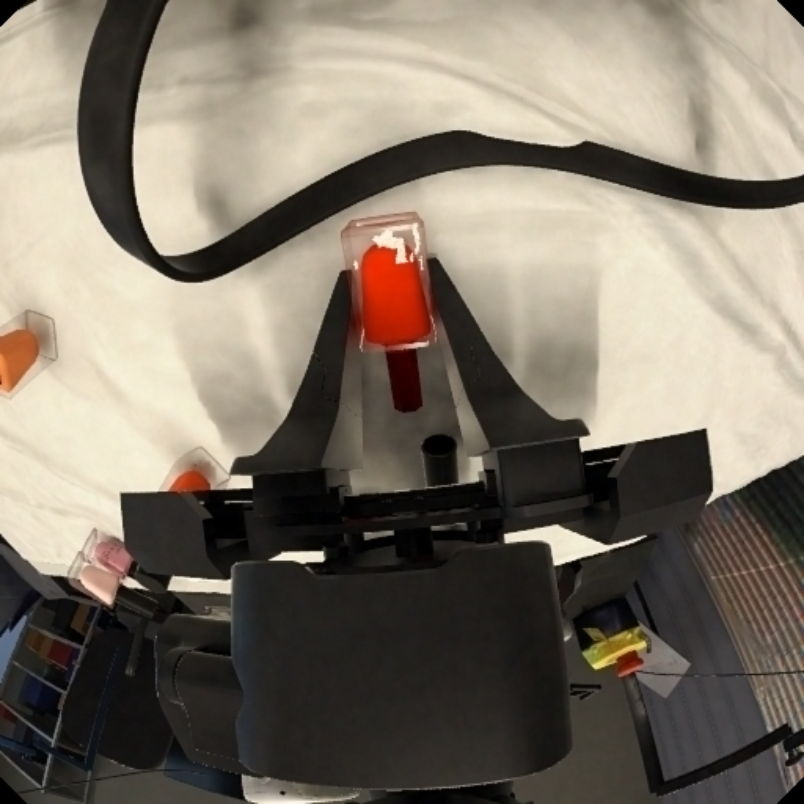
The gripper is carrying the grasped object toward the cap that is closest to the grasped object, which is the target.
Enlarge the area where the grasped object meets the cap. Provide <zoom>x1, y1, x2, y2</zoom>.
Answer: <zoom>310, 250, 550, 490</zoom>
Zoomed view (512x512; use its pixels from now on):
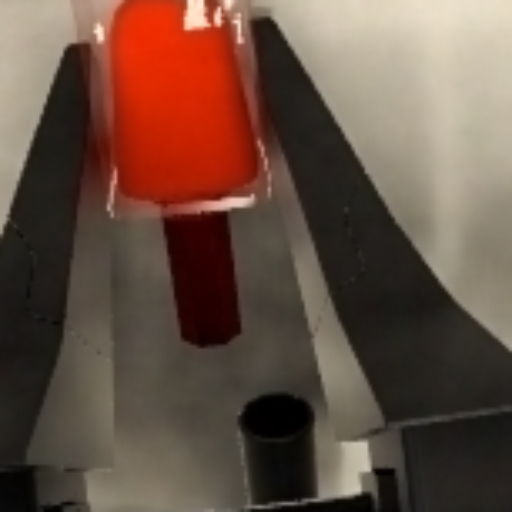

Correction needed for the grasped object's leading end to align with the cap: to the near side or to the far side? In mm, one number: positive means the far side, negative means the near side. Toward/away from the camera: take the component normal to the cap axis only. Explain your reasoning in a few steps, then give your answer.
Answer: Leading end at (211, 328), cap at (276, 416)
Gap along the axis ≈ 23.7 mm
Pushed straight in, it lands at (224, 419)
Its miss has a component of 3.4 px to the far side
Scale that way ≈ 2.99 px/mm
Offset = 3.4 / 2.99 = 1.1 mm
Answer: -1.1

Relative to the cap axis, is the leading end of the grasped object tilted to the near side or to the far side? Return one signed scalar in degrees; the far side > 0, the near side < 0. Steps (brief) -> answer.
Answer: If it were straight, the grasped object would be seen about 56° from end-on
It's seen about 56° from end-on
Its tail end leans 56 - 56 = 0°
Answer: 0

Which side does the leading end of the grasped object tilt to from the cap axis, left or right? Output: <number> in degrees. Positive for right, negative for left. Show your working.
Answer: Leading end at (211, 328)
50 mm back along its center line: (177, 87)
If it were straight, that would be at (175, 86)
The difference has a component of 2.1 px right
At about 5.89 px/mm, that's 2.1 / 5.89 = 0.4 mm
Its tail end leans asin(0.4 / 50) = 0° that way
Answer: 0

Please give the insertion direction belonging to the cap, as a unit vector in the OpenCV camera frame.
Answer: [0.13, 0.83, 0.55]

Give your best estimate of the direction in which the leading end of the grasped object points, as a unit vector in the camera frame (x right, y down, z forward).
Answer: [0.12, 0.82, 0.56]
